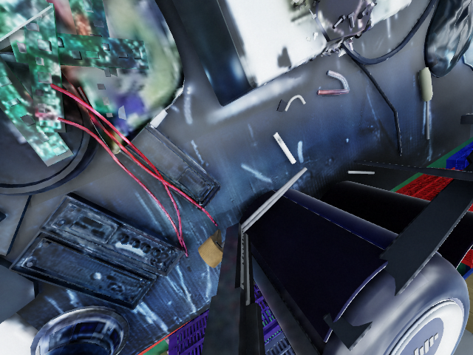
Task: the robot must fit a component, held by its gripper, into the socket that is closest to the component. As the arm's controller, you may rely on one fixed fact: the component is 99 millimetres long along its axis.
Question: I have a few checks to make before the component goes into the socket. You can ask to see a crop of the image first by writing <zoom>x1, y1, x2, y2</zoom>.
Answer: <zoom>200, 180, 300, 280</zoom>
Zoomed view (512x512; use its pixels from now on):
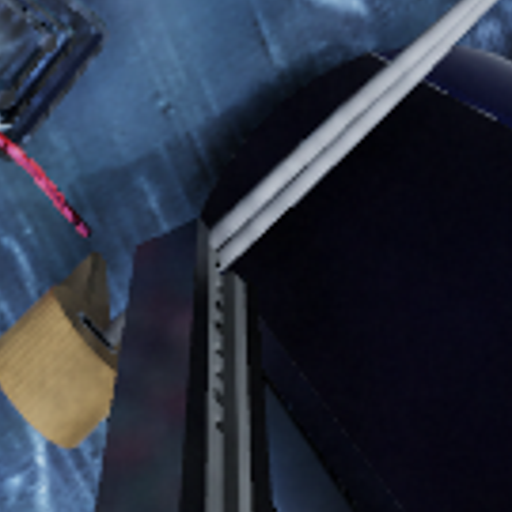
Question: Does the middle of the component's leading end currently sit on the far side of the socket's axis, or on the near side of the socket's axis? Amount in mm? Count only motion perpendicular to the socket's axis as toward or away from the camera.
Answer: Unclear from this view: probably between 6 mm to the near side and 6 mm to the far side. A closer look or another angle would help.
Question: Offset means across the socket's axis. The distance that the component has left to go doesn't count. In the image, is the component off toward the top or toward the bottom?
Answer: Bottom
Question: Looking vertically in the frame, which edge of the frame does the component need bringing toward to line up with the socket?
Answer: The top edge
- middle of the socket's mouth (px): [97, 332]
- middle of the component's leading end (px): [114, 344]
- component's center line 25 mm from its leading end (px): [223, 241]
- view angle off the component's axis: 73°
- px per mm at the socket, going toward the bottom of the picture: 6.0
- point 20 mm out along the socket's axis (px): [182, 249]
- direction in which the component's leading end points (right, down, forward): [-0.73, 0.69, -0.02]
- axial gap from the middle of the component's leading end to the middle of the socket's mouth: 1 mm
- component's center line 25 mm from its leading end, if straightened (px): [222, 239]
